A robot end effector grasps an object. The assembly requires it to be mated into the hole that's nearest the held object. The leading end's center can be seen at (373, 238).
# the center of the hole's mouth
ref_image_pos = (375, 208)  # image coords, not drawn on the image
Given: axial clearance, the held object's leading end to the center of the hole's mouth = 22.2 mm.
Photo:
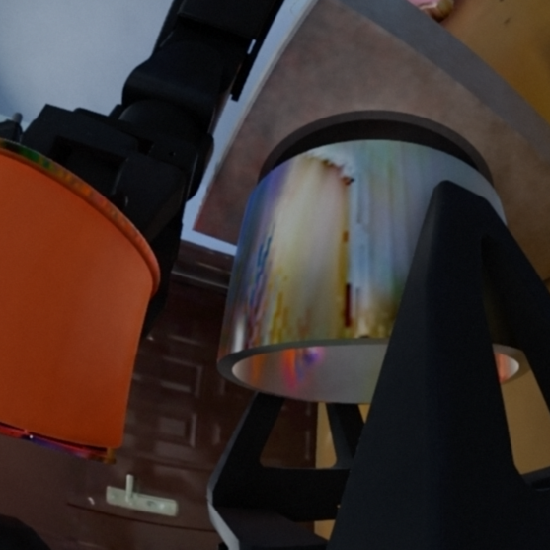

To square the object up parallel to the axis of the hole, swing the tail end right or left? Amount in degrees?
Left, 1 degree
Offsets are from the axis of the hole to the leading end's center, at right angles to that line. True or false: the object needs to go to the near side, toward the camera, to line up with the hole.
False
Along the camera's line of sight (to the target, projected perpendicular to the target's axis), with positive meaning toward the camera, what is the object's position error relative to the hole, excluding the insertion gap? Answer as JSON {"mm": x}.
{"mm": 11.1}
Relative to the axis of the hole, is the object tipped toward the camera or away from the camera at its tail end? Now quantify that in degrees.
Away, 1 degree
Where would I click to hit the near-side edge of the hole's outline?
(376, 119)
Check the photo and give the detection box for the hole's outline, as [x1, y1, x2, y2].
[266, 119, 484, 264]
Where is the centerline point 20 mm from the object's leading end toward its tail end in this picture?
(374, 294)
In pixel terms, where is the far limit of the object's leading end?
(373, 293)
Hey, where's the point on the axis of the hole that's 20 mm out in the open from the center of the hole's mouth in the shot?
(374, 251)
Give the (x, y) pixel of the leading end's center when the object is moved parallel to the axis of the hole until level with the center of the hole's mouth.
(374, 188)
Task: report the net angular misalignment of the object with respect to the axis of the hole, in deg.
2 degrees
